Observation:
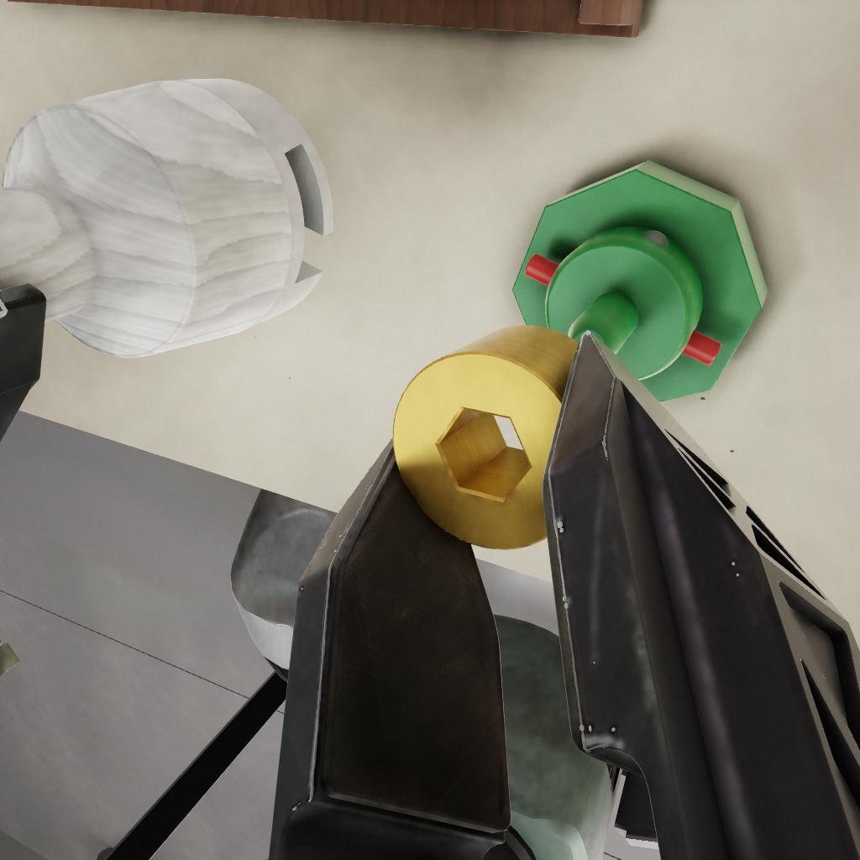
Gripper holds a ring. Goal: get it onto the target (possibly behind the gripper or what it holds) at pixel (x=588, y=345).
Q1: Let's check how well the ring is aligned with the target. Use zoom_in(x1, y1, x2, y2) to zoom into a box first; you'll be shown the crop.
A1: zoom_in(430, 260, 720, 550)
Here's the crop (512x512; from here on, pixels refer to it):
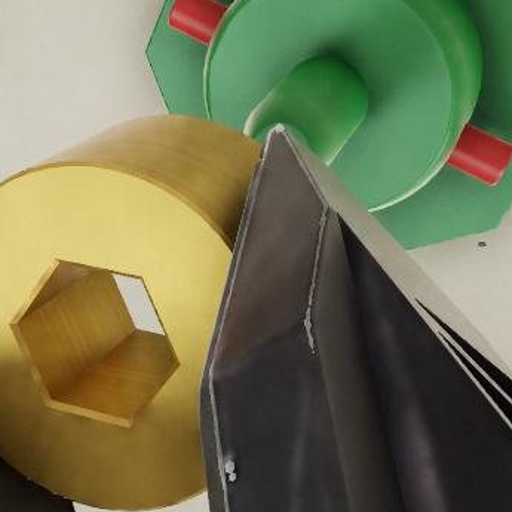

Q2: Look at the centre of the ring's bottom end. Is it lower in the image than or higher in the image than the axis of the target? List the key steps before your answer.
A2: Leading end at (178, 273), target at (279, 151)
Gap along the axis ≈ 26.0 mm
Pushed straight on, it lands at (270, 164)
Its miss has a component of 15.1 px down in the image
Scale that way ≈ 9.88 px/mm
Offset = 15.1 / 9.88 = 1.5 mm
Answer: lower

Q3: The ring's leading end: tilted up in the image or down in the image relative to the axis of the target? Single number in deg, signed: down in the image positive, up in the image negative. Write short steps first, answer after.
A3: Leading end at (178, 273)
10 mm back along its center line: (130, 312)
If it were straight, that would be at (133, 327)
The difference has a component of 13.8 px up in the image
At about 11.84 px/mm, that's 13.8 / 11.84 = 1.2 mm
Its back end leans asin(1.2 / 10) = 7° that way, so its leading end points down in the image
Answer: 7

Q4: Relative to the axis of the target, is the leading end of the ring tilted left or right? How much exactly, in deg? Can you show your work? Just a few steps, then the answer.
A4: Leading end at (178, 273)
10 mm back along its center line: (130, 312)
If it were straight, that would be at (133, 327)
The difference has a component of 3.8 px left
At about 12.88 px/mm, that's 3.8 / 12.88 = 0.3 mm
Its back end leans asin(0.3 / 10) = 2° that way, so its leading end points right
Answer: right, 2°

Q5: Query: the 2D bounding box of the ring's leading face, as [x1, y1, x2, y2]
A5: [33, 114, 339, 424]

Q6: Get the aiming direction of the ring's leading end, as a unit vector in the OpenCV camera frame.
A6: [0.46, -0.30, 0.83]

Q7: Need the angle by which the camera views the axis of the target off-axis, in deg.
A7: 25°

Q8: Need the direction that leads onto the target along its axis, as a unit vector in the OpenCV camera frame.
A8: [0.44, -0.42, 0.80]
